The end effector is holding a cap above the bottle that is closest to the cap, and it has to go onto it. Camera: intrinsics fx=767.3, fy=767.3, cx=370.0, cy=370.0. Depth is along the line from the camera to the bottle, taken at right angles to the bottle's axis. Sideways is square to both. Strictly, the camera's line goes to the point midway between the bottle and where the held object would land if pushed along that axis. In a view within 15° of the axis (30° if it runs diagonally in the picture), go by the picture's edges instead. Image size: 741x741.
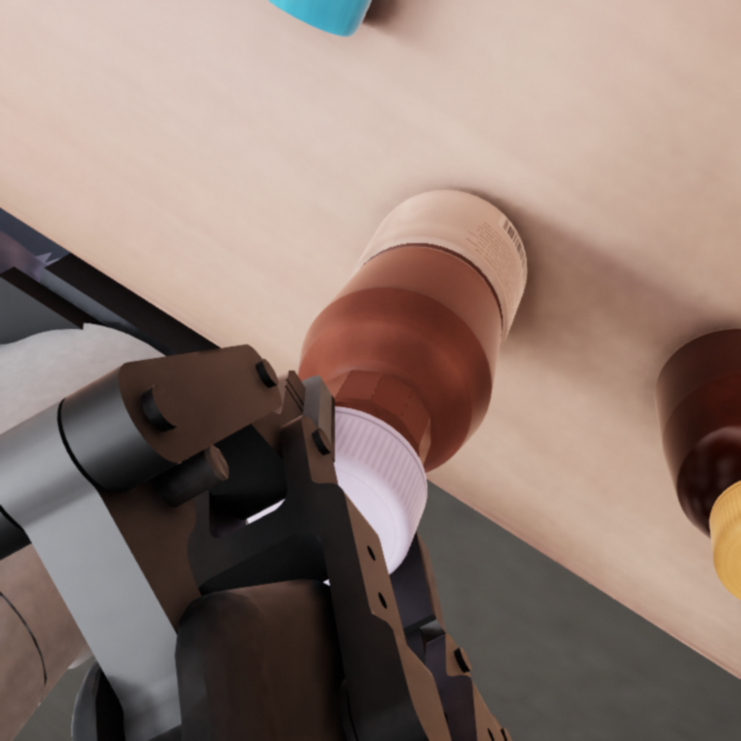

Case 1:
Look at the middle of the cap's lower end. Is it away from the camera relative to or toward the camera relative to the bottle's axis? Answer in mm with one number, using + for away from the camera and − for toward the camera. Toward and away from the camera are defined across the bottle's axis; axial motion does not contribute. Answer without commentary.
-6

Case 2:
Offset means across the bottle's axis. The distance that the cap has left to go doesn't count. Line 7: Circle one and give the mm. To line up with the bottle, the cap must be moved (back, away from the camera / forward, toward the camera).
Back, away from the camera, 6 mm

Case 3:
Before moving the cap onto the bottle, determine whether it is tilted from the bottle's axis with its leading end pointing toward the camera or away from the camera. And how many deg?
toward, 1°

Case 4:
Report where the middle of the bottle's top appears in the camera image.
(356, 453)

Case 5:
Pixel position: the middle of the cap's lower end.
(347, 474)

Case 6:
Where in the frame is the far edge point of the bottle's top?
(334, 498)

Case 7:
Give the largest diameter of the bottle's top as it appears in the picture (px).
131 px

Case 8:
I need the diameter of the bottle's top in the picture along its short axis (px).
103 px

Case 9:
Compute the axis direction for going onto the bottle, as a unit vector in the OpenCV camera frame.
[0.26, -0.46, 0.85]

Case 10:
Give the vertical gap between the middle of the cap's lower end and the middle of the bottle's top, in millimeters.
17 mm

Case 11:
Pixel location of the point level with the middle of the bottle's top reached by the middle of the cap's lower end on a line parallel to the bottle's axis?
(365, 438)
